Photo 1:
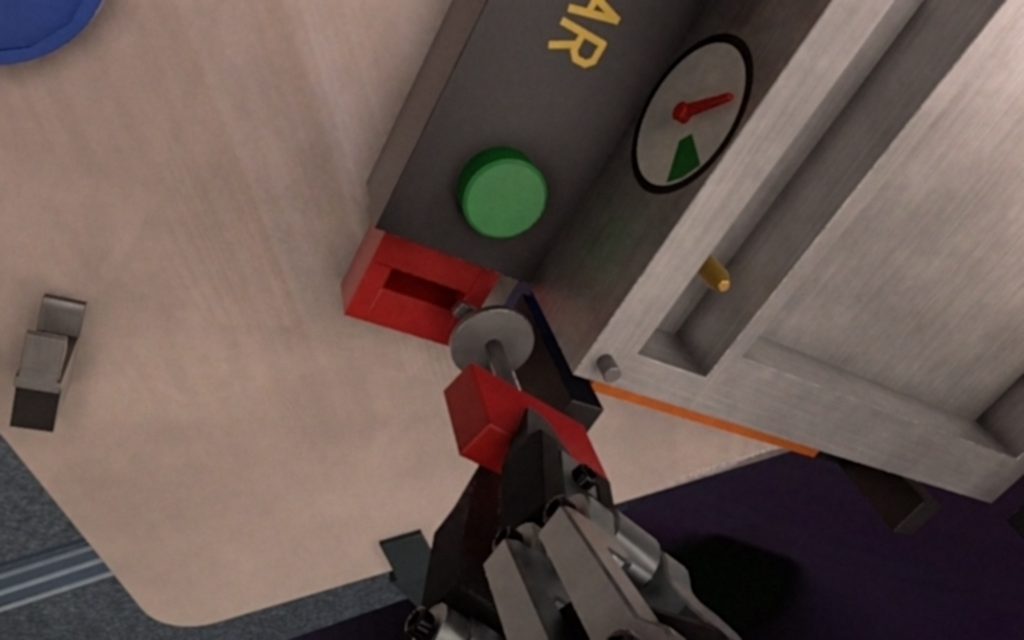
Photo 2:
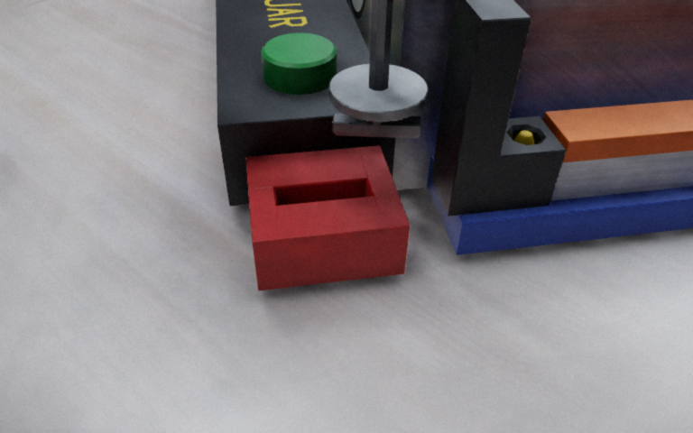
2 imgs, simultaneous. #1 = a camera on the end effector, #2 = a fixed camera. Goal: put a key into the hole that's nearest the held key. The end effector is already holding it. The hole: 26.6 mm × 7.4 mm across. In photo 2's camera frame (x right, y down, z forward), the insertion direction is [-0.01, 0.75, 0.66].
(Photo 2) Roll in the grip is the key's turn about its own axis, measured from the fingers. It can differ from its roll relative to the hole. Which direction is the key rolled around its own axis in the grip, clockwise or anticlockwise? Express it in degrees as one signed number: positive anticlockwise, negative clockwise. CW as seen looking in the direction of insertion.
0
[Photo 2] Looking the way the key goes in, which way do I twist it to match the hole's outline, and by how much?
Counterclockwise, 13°
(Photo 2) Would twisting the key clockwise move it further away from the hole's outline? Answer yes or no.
Yes
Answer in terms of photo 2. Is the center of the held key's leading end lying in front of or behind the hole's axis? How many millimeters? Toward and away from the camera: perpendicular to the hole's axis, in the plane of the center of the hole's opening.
Behind, 8 mm
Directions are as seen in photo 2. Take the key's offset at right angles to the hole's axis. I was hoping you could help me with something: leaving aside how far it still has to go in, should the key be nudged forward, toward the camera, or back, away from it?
forward
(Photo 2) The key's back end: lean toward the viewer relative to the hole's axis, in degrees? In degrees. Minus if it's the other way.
0
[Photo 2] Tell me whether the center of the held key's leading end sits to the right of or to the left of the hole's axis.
Right
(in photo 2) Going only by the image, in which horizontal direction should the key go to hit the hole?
Leftward
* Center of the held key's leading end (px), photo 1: (483, 318)
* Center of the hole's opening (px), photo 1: (425, 291)
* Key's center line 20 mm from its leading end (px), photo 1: (496, 355)
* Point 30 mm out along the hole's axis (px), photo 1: (440, 345)
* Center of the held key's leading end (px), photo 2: (376, 134)
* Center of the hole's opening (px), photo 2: (323, 191)
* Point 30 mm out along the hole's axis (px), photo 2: (321, 97)
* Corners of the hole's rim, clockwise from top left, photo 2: (274, 187), (367, 178), (372, 195), (276, 204)
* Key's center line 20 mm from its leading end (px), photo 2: (379, 68)
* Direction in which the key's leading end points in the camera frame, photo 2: [-0.01, 0.75, 0.66]
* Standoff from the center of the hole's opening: 14 mm
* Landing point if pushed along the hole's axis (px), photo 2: (373, 176)
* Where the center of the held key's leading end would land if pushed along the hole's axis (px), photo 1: (473, 293)
